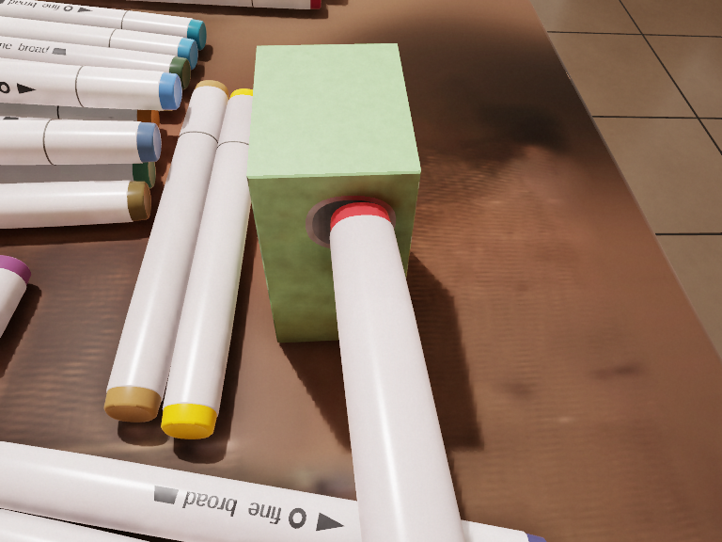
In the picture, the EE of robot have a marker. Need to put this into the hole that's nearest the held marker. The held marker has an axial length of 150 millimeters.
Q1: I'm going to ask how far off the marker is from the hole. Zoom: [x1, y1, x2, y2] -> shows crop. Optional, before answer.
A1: [190, 90, 560, 460]
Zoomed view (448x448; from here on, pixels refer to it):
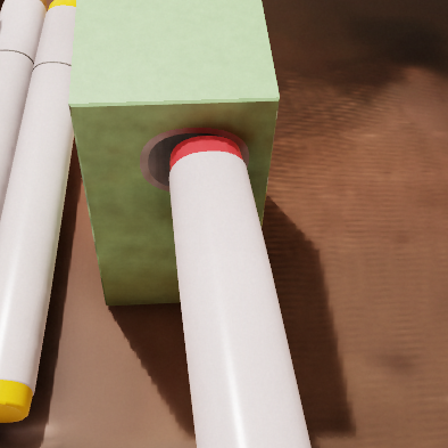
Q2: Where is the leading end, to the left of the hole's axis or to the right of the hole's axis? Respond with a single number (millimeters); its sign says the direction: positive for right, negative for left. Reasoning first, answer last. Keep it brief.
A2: Leading end at x=204, y=156, hole at x=194, y=162
Gap along the axis ≈ 1.8 mm
Pushed straight in, it lands at x=204, y=150
Its miss has a component of 10.5 px right
Scale that way ≈ 4.88 px/mm
Offset = 10.5 / 4.88 = 2.2 mm
Answer: 2.2
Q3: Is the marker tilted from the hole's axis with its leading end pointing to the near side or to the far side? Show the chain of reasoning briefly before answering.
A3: Leading end at x=204, y=156
50 mm back along its center line: x=241, y=378
If it were straight, that would be at x=225, y=391
The difference has a component of 10.0 px to the near side
At about 2.67 px/mm, that's 10.0 / 2.67 = 3.7 mm
Its rear end leans asin(3.7 / 50) = 4° that way, so its leading end points to the far side
Answer: Far side
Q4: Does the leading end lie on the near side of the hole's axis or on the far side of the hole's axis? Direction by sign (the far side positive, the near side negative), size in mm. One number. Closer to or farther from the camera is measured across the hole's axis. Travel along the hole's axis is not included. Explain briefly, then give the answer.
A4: Leading end at x=204, y=156, hole at x=194, y=162
Gap along the axis ≈ 1.8 mm
Pushed straight in, it lands at x=204, y=150
Its miss has a component of 11.3 px to the near side
Scale that way ≈ 3.31 px/mm
Offset = 11.3 / 3.31 = 3.4 mm
Answer: -3.4
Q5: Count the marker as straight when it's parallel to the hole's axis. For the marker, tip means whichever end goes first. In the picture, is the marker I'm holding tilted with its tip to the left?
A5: Yes
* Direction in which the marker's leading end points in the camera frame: [-0.12, -0.74, 0.66]
